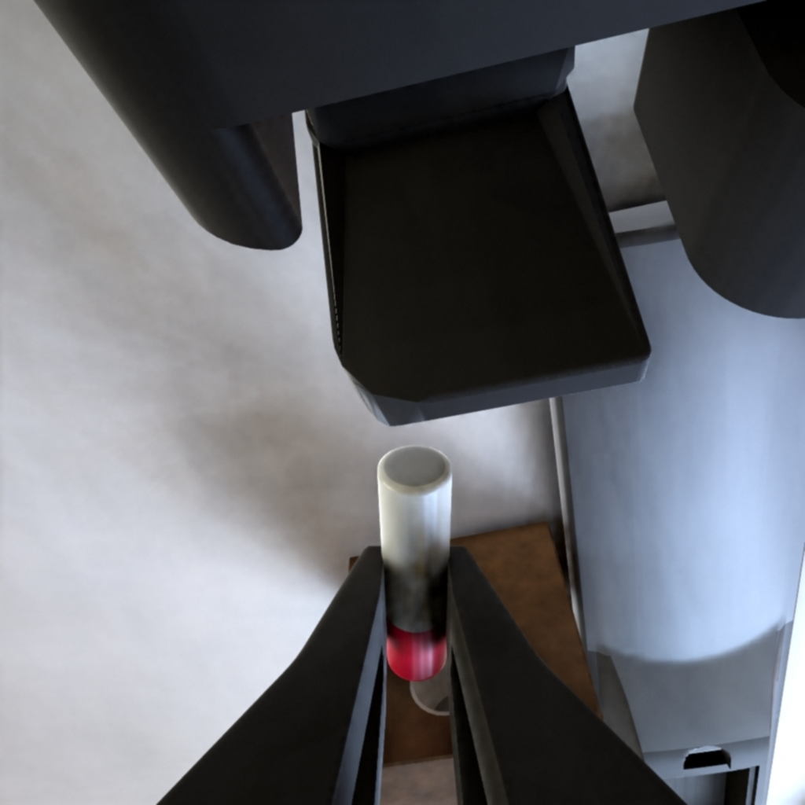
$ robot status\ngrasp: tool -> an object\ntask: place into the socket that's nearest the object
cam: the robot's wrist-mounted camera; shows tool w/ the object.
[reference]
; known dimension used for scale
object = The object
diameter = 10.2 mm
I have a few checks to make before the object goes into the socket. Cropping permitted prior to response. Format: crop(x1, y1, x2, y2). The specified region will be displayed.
crop(240, 490, 520, 770)
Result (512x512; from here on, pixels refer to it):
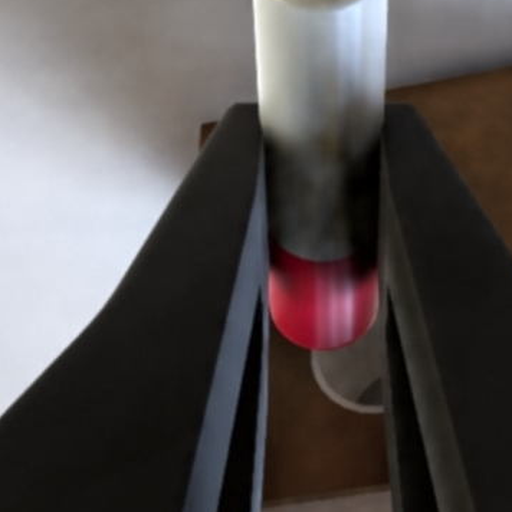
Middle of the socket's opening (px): x=380, y=345
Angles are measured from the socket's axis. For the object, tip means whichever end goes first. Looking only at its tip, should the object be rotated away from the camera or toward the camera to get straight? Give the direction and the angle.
Toward the camera, 7°
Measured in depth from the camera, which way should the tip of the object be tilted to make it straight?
Toward the camera
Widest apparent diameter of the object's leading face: 105 px
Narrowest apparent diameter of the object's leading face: 93 px
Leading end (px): x=323, y=311
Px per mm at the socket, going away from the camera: 8.8
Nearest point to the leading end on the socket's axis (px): x=366, y=303
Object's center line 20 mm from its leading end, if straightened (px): x=269, y=165
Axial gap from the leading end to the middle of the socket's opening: 6.5 mm
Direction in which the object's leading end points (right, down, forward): [0.02, 0.82, 0.56]
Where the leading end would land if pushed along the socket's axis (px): x=339, y=353
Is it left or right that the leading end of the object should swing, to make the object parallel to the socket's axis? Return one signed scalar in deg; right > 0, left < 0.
12
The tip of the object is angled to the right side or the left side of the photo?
It is angled to the left side.
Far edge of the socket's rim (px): x=362, y=295
